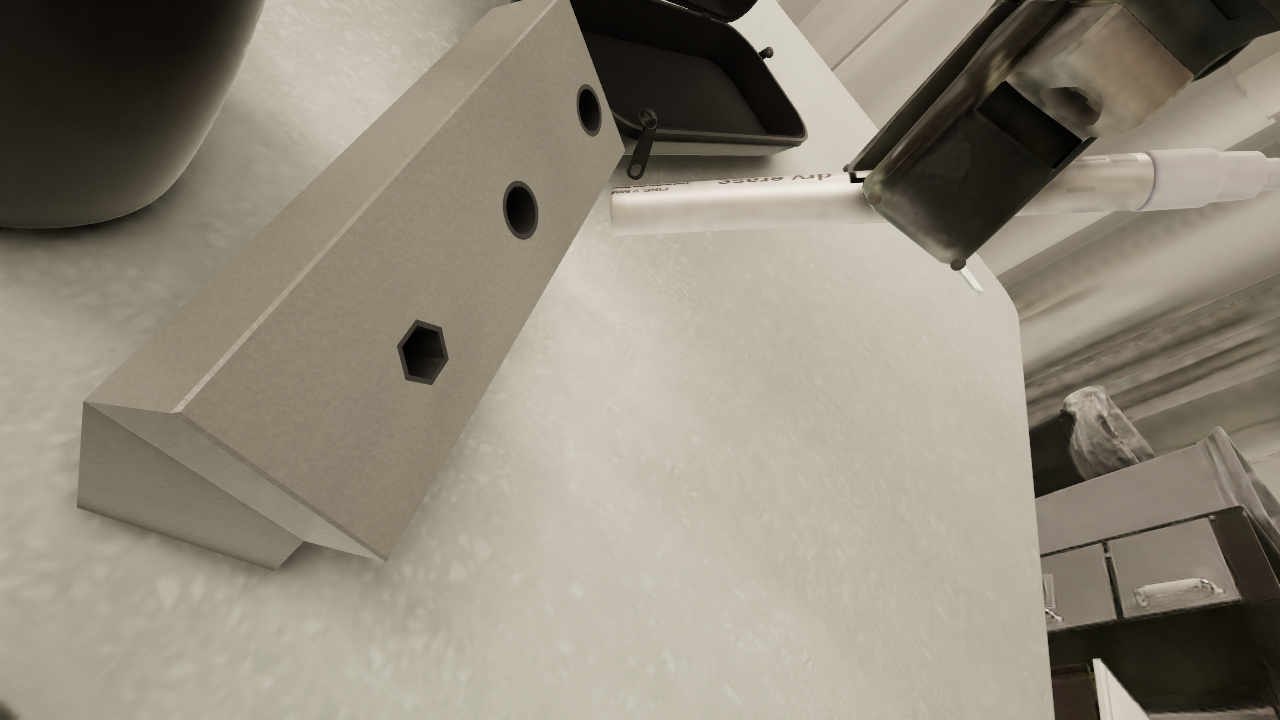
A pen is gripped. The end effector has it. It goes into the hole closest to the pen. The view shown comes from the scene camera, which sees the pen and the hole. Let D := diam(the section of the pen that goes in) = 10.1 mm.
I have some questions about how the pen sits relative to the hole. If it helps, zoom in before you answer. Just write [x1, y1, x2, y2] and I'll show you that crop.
[430, 50, 800, 420]
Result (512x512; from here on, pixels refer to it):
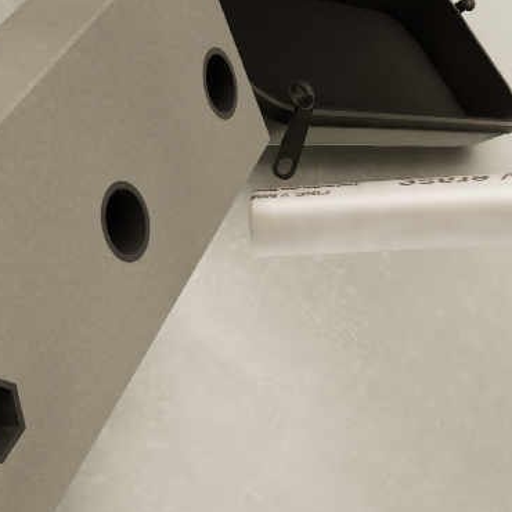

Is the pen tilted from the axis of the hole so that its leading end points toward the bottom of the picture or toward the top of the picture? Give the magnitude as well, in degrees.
up, 1°

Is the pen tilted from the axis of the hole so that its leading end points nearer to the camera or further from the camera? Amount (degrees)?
nearer, 16°

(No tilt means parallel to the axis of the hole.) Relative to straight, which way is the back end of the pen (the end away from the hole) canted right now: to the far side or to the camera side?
Far side
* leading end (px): (254, 223)
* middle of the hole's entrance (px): (126, 222)
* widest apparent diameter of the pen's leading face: 68 px
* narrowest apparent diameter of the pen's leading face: 14 px
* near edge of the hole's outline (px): (106, 223)
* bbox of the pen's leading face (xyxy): [247, 189, 262, 257]
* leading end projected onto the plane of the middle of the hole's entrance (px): (128, 233)
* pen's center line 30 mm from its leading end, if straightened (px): (444, 209)
